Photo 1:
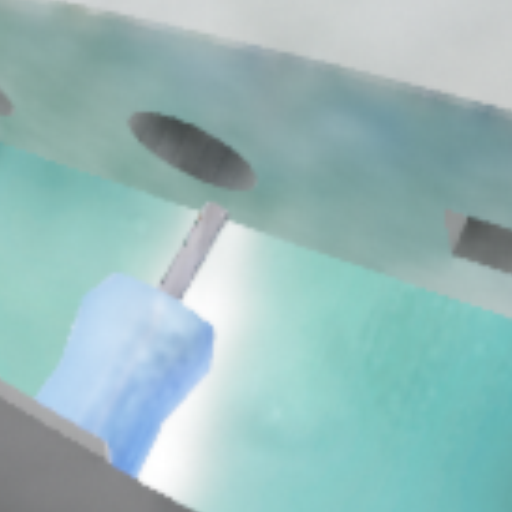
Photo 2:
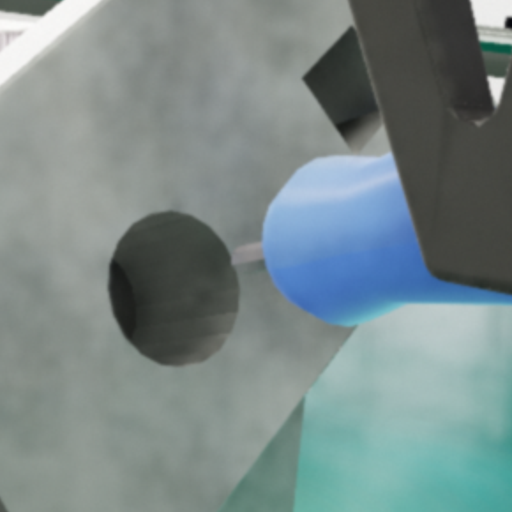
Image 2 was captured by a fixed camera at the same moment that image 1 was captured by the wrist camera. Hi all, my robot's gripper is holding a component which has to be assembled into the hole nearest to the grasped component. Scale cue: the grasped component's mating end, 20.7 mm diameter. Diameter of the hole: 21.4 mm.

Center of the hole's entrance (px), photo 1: [191, 152]
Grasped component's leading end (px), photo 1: [218, 209]
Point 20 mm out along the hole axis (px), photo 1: [129, 270]
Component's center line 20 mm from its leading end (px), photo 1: [149, 328]
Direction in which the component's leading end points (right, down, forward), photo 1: [0.50, -0.83, 0.25]
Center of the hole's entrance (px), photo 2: [176, 288]
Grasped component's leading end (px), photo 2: [242, 260]
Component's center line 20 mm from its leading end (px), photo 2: [337, 241]
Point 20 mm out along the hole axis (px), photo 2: [268, 270]
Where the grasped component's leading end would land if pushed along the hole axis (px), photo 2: [215, 266]
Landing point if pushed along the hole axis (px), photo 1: [236, 171]
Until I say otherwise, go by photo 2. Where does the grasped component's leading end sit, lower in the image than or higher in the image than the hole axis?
Higher
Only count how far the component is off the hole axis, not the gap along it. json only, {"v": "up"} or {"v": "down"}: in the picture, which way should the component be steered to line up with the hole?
{"v": "down"}
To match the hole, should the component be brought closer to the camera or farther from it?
Closer
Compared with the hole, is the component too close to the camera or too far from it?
Too far
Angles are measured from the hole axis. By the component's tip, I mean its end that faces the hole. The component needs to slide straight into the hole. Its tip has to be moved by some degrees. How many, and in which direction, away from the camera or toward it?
2 degrees, toward the camera.
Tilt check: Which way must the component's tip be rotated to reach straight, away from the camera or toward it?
The tip must be rotated 2° toward the camera.
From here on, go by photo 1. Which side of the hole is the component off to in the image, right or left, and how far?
Right, 7.2 mm
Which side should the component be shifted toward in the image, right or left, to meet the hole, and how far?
Left, 7.2 mm
